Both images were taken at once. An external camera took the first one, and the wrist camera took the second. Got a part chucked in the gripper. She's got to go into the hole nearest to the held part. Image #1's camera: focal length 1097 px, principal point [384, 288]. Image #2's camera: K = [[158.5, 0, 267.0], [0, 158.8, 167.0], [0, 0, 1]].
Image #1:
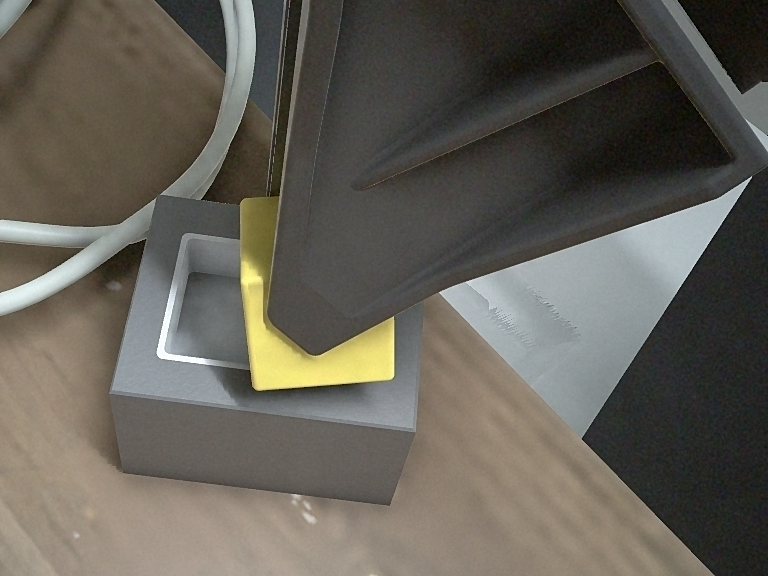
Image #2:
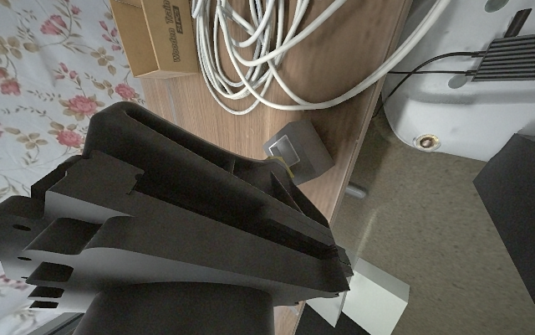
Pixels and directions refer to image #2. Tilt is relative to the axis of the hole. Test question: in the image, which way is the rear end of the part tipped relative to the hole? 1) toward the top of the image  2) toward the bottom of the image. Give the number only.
1

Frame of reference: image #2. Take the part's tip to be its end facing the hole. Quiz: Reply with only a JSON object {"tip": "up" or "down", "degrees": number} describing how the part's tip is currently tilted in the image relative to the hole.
{"tip": "down", "degrees": 11}

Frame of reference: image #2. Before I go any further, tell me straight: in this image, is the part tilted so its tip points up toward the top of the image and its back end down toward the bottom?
No

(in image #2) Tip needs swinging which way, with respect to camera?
Toward the camera.

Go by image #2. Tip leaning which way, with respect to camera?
Away from the camera.

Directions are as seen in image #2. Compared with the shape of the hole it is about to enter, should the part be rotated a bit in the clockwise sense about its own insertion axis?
Yes

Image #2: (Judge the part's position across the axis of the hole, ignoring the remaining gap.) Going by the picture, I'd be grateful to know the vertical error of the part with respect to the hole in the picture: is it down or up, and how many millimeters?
Down, 16.3 mm

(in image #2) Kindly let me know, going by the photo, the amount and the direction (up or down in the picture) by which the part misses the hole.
Down, 16.3 mm

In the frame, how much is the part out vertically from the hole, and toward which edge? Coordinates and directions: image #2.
16.3 mm, toward the bottom edge

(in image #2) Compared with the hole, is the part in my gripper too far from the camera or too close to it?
It's too far from the camera.
